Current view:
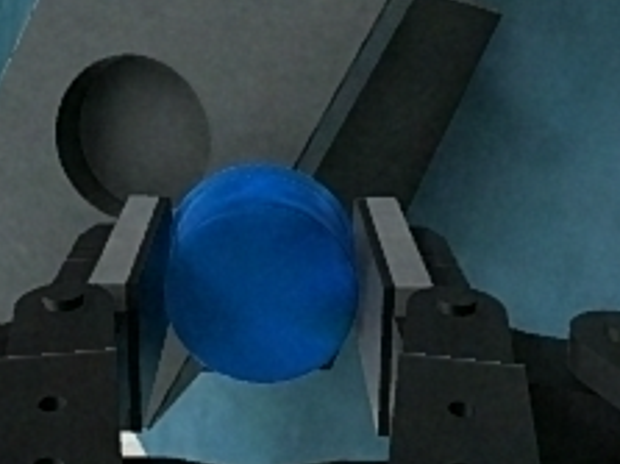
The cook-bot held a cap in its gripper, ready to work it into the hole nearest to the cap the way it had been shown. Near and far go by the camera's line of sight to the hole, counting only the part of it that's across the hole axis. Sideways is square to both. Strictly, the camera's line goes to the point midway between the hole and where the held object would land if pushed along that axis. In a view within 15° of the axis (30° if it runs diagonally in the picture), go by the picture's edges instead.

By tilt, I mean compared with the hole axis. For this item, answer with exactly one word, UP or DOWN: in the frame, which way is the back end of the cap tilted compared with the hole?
DOWN

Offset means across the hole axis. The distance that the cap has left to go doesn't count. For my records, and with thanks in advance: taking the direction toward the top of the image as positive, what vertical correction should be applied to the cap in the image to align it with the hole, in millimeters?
+30.3 mm

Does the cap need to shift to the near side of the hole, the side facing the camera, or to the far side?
far

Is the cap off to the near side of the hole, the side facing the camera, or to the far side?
near

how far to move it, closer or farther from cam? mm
farther, 21.4 mm

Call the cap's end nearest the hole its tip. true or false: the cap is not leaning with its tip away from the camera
false
